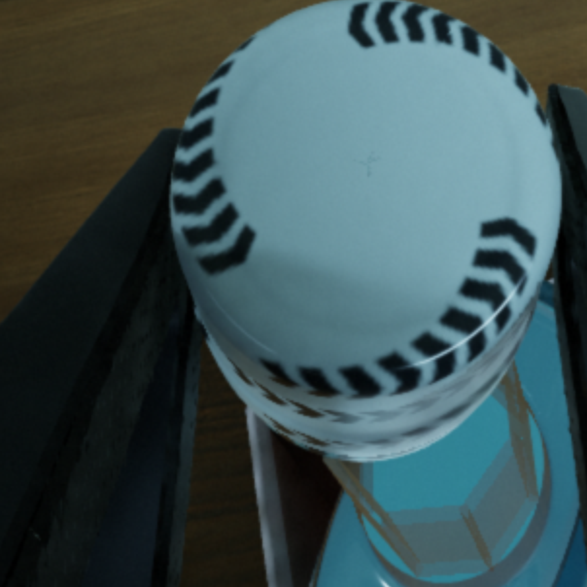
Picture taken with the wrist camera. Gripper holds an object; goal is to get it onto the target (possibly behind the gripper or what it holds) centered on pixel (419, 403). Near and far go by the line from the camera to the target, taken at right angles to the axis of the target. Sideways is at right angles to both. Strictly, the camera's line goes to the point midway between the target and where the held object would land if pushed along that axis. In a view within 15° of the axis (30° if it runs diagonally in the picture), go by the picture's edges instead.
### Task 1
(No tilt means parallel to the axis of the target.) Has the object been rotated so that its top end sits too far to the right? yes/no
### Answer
yes
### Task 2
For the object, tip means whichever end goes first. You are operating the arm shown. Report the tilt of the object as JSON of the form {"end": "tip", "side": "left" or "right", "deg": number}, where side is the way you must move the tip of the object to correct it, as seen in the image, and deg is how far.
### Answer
{"end": "tip", "side": "right", "deg": 6.3}
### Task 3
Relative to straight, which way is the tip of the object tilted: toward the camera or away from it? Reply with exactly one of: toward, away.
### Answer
away
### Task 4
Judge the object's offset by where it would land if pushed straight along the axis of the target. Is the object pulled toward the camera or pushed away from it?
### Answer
pushed
